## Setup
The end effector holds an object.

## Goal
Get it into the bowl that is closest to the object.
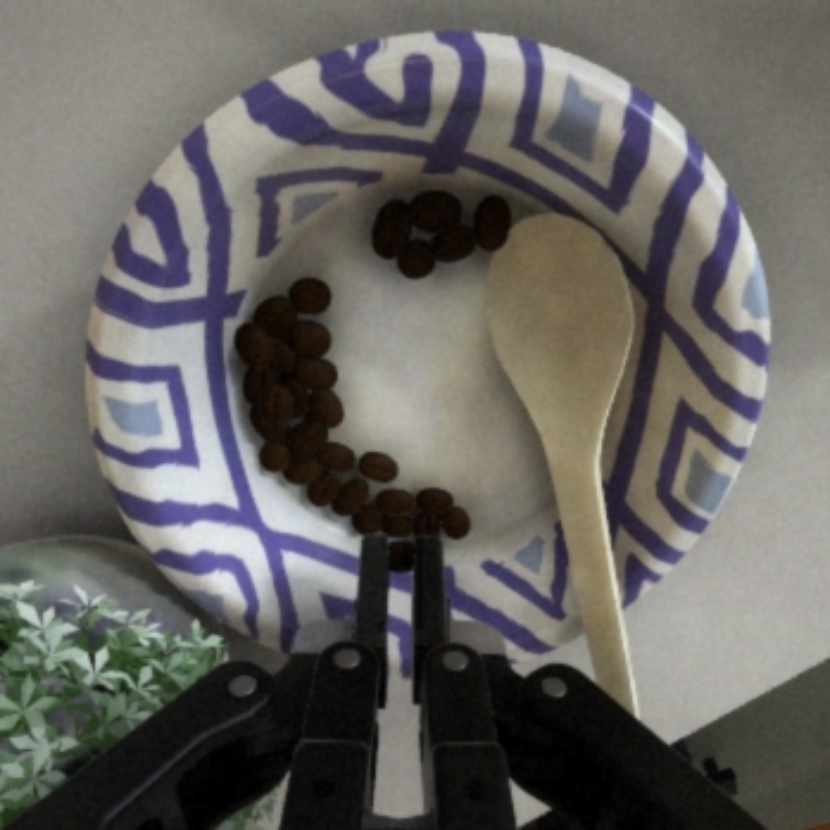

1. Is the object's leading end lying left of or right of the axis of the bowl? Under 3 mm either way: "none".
Left
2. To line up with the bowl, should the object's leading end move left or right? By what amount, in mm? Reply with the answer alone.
Right, 14.5 mm
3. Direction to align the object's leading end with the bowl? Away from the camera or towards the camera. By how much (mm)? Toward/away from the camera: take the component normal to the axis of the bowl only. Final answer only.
Towards, 24.3 mm
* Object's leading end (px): (401, 551)
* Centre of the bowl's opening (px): (446, 454)
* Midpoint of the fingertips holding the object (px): (402, 564)
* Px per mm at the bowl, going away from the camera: 3.9
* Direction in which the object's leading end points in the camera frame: [-0.13, -0.60, 0.79]
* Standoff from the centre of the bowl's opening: 0.4 mm
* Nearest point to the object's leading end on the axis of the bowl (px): (447, 455)
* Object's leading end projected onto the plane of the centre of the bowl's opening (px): (401, 550)
